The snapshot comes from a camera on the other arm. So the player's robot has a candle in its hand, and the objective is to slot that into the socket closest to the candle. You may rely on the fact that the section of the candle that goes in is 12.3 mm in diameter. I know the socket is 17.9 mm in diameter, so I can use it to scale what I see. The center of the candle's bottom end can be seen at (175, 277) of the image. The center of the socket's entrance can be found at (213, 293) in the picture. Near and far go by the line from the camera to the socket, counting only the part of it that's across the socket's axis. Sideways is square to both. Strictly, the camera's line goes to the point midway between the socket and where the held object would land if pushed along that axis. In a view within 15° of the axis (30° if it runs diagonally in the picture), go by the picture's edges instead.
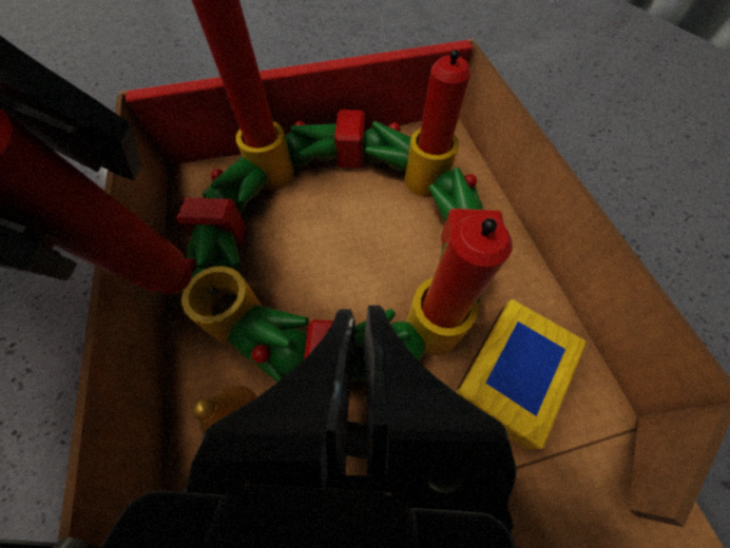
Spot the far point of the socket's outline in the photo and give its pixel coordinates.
(199, 278)

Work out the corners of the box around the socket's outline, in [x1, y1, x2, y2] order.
[188, 271, 238, 316]

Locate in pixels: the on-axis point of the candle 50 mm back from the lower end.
(50, 199)

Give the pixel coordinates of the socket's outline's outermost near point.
(229, 308)

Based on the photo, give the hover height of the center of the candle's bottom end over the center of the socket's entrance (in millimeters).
12.6 mm

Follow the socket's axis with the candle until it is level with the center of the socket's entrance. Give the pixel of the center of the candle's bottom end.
(192, 293)

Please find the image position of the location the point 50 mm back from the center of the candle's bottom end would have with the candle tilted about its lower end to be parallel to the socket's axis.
(61, 170)

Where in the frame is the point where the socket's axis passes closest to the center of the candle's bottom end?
(199, 277)

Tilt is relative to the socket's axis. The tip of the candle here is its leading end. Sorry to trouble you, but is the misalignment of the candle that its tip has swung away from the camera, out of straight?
Yes

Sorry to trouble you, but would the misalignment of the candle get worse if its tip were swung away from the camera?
Yes

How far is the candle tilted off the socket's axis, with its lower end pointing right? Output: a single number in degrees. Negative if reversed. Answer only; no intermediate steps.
6.1

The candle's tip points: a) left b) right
b
